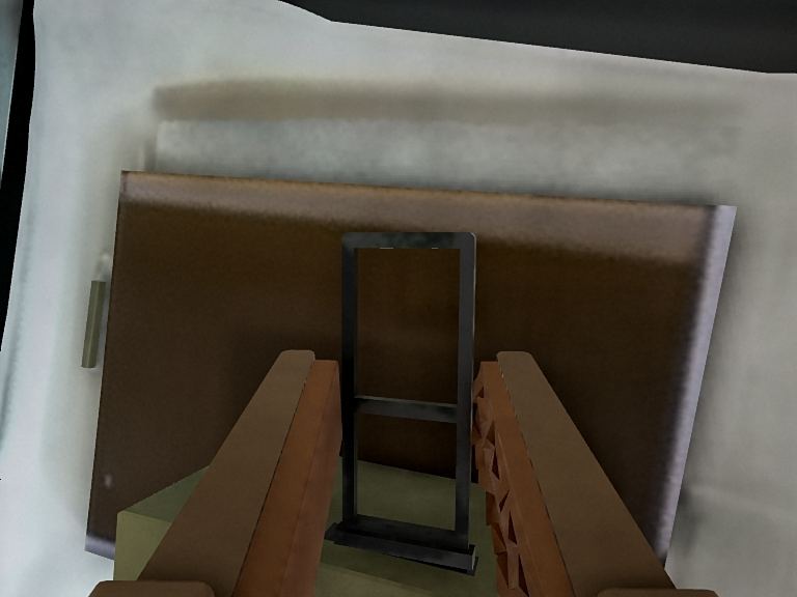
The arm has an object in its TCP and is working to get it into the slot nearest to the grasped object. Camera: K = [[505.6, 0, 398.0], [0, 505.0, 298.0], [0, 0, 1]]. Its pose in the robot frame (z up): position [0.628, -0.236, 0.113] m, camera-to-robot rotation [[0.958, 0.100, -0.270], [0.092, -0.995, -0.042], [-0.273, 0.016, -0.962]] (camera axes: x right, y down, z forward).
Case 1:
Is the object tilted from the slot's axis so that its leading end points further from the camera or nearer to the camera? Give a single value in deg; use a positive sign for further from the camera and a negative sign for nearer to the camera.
3

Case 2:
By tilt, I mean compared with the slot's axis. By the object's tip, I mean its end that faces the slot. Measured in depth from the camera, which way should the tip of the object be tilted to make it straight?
Toward the camera

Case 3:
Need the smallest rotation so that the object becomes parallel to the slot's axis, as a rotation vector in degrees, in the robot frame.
[-4, 0, -4]

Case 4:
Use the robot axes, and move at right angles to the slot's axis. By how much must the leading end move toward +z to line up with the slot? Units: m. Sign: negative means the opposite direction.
-0.009

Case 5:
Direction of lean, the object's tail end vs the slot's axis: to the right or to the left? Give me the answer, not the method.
Left

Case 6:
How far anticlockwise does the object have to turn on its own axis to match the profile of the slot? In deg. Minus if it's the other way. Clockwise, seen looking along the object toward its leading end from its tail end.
1

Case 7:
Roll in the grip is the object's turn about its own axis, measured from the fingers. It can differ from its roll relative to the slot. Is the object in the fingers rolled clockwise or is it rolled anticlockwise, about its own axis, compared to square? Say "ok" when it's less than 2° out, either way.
Clockwise

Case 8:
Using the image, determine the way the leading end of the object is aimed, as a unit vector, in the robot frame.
[0.07, -1.00, -0.07]

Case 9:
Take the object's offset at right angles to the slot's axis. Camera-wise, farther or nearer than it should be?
Nearer

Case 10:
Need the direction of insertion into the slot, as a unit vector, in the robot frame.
[0.00, -1.00, 0.00]
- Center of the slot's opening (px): (398, 547)
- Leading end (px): (402, 551)
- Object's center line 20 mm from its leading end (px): (404, 406)
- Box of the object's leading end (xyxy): [333, 534, 475, 570]
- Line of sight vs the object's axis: 58°
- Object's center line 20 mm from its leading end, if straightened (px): (416, 404)
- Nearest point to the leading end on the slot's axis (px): (401, 517)
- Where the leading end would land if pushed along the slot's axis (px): (399, 585)
